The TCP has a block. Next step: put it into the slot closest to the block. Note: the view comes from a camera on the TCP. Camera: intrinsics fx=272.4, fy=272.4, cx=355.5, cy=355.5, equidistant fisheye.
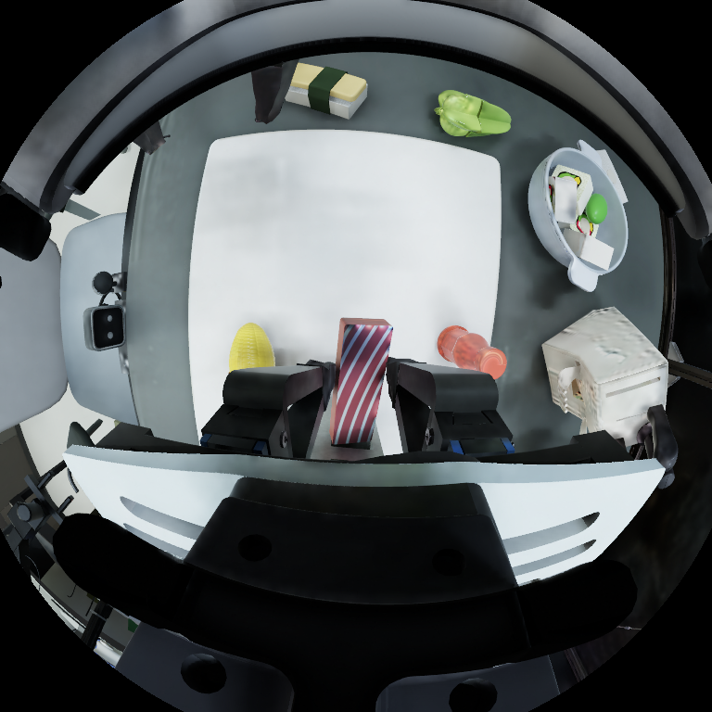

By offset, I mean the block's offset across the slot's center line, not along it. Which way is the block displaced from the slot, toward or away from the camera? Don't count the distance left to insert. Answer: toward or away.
away
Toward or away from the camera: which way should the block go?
Toward the camera
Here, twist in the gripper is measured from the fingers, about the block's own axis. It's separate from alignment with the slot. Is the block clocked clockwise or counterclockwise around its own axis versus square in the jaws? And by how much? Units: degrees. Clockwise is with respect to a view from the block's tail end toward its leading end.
17° counterclockwise
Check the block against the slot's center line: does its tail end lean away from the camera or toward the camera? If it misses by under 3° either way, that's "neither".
Toward
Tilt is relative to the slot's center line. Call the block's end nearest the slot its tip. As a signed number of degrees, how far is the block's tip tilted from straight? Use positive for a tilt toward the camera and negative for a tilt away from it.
-12°
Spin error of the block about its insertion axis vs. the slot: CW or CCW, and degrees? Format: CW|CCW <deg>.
CCW 14
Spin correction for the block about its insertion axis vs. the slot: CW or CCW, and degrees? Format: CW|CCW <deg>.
CW 14
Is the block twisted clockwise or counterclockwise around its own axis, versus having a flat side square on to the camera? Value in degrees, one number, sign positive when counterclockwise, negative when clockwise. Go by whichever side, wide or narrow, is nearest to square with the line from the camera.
+19
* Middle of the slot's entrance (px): (352, 443)
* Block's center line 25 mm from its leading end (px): (354, 405)
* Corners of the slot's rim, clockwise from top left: (331, 436), (371, 439), (373, 449), (330, 446)
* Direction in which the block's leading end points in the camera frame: [-0.12, 0.90, 0.42]
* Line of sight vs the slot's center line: 59°
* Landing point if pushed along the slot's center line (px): (349, 440)
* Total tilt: 12°
